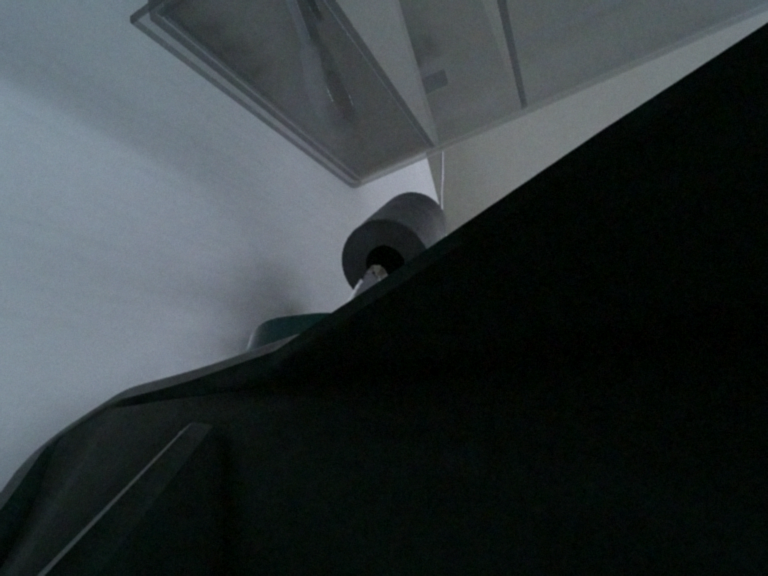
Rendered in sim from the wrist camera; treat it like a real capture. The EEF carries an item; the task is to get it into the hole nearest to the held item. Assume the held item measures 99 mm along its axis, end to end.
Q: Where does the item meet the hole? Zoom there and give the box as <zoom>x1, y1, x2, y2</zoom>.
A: <zoom>340, 230, 440, 330</zoom>
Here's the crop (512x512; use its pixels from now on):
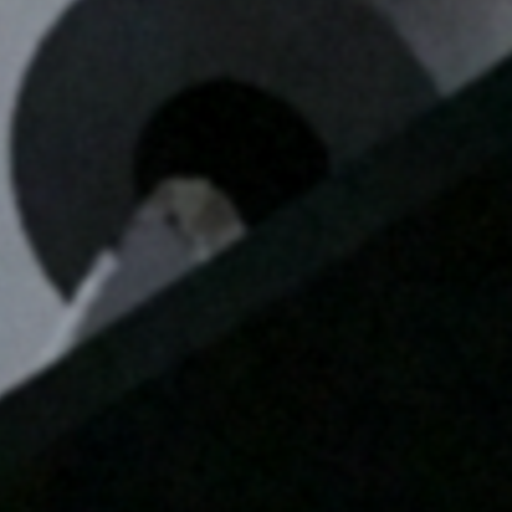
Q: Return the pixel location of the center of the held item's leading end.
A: [204, 198]
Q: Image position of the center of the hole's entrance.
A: [229, 179]
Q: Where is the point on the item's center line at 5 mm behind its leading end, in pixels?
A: [178, 246]
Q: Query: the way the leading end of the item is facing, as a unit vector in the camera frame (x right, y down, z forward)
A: [0.24, -0.50, 0.83]
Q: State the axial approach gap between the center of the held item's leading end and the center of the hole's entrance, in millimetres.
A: 4.3
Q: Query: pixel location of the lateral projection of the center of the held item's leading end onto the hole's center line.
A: [210, 205]
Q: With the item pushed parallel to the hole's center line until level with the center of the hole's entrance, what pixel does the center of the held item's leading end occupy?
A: [223, 172]
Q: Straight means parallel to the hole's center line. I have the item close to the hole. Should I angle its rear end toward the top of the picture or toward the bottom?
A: Top
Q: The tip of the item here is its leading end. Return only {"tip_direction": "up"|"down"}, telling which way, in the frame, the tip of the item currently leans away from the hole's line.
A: {"tip_direction": "up"}
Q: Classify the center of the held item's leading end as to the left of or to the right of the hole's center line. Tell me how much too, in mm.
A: 0.3 mm left
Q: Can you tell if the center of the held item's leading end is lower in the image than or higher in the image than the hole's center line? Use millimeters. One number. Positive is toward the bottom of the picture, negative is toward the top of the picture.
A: -0.3
